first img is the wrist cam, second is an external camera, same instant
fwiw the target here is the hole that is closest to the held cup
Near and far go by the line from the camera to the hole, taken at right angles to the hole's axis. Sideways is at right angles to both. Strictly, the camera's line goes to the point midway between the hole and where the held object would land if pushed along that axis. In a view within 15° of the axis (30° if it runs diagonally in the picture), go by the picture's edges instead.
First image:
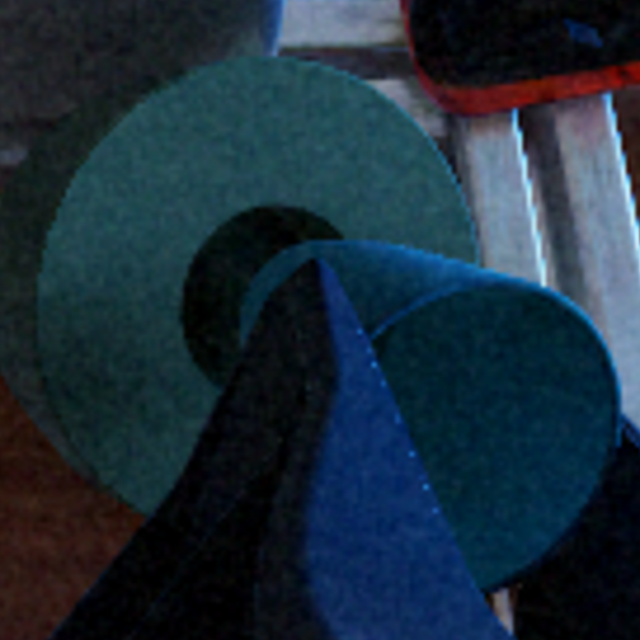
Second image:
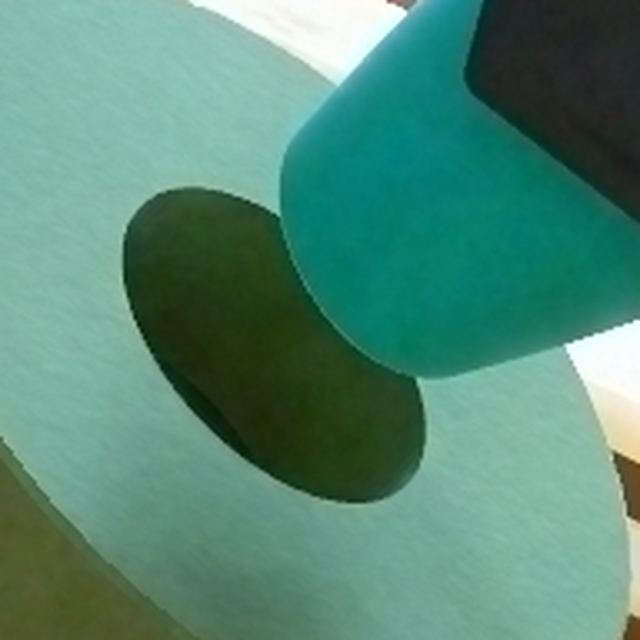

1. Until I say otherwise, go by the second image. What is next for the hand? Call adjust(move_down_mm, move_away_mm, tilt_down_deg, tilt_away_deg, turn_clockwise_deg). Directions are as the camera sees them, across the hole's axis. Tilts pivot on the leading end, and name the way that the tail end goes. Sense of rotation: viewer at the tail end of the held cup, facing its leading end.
adjust(-0.2, -0.5, -9, 6, 0)
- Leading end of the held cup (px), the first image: (316, 317)
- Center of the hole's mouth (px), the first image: (276, 305)
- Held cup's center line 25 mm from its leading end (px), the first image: (377, 369)
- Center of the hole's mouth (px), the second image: (276, 343)
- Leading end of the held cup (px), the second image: (381, 248)
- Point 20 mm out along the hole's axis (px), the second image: (424, 204)
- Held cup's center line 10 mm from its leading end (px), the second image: (464, 198)
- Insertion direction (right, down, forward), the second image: [-0.63, 0.58, 0.52]
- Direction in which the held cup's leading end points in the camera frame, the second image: [-0.68, 0.42, 0.60]
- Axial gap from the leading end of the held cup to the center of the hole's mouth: 13.7 mm
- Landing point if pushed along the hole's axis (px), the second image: (280, 342)
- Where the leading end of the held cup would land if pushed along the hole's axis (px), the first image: (278, 307)
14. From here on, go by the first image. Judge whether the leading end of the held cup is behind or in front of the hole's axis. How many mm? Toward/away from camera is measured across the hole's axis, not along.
0.5 mm behind
